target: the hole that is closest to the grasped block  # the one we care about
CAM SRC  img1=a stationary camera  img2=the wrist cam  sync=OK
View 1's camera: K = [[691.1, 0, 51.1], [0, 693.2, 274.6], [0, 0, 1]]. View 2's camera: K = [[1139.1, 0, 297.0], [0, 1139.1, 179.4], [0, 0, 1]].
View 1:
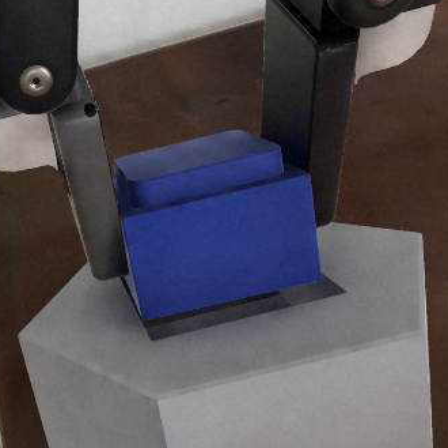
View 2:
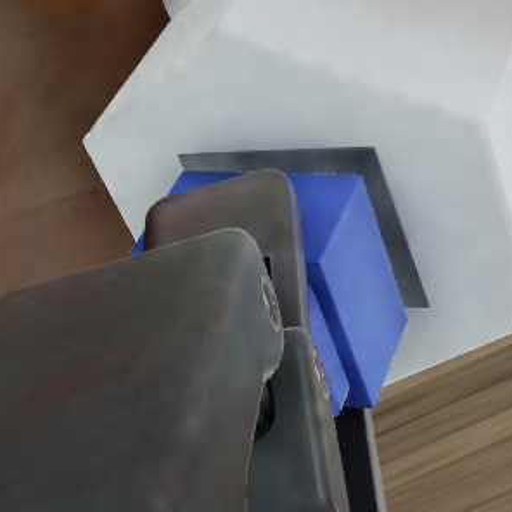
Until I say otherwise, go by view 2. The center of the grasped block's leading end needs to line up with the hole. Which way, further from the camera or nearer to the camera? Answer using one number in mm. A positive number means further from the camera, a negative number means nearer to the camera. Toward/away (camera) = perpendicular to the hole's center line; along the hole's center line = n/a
-1.7
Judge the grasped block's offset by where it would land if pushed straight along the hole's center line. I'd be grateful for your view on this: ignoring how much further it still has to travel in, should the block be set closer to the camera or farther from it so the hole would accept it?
closer
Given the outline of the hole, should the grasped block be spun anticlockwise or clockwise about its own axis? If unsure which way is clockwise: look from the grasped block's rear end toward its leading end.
Anticlockwise
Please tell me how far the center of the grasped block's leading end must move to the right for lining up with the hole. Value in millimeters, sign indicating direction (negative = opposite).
0.2
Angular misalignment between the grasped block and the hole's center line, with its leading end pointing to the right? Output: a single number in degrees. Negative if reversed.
1
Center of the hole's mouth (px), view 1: (218, 282)
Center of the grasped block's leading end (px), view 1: (209, 272)
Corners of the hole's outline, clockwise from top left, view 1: (118, 274), (272, 235), (348, 292), (151, 341)
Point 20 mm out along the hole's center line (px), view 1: (202, 182)
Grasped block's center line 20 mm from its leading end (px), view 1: (192, 172)
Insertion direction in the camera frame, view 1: [0.23, 0.91, 0.34]
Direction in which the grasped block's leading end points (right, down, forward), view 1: [0.23, 0.92, 0.31]
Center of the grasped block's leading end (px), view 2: (296, 245)
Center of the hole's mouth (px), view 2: (304, 231)
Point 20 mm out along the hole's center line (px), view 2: (261, 322)
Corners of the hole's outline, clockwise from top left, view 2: (176, 153), (373, 146), (430, 308), (247, 302)
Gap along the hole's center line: 1.9 mm
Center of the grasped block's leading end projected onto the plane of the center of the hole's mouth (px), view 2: (300, 237)
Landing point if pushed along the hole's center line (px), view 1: (210, 281)
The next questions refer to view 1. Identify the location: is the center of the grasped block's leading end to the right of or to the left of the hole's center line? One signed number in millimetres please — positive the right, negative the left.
-1.5
